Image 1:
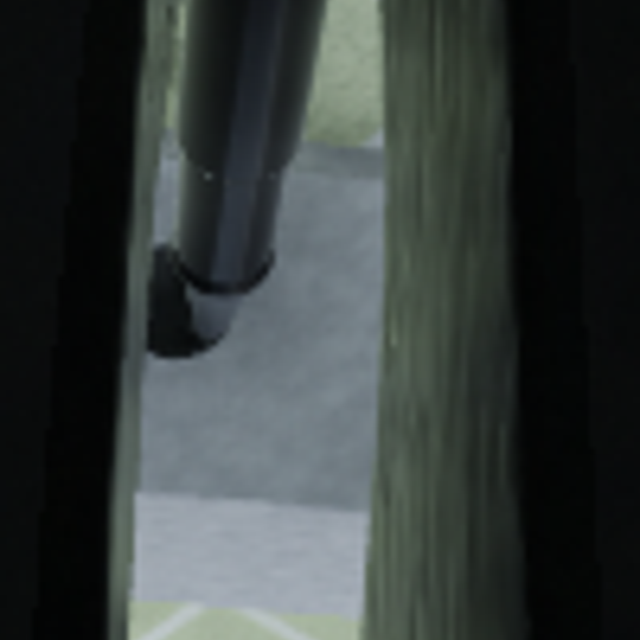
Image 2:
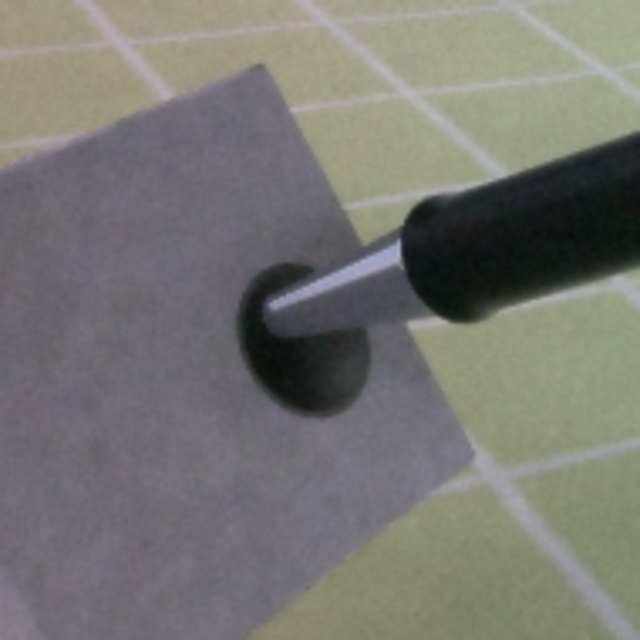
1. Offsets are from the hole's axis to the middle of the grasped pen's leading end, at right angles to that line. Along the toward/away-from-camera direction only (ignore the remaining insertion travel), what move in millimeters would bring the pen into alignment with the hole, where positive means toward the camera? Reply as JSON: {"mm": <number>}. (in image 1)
{"mm": -2.7}

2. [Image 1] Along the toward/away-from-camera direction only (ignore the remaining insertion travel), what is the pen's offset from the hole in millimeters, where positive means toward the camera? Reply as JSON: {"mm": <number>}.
{"mm": 2.7}

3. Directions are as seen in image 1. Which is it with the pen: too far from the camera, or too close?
Too close to the camera, 2.7 mm.

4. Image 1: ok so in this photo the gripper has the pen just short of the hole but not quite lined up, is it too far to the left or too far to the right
too far to the right

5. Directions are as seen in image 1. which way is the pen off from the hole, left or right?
right

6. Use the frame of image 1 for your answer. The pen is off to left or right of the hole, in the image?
Right
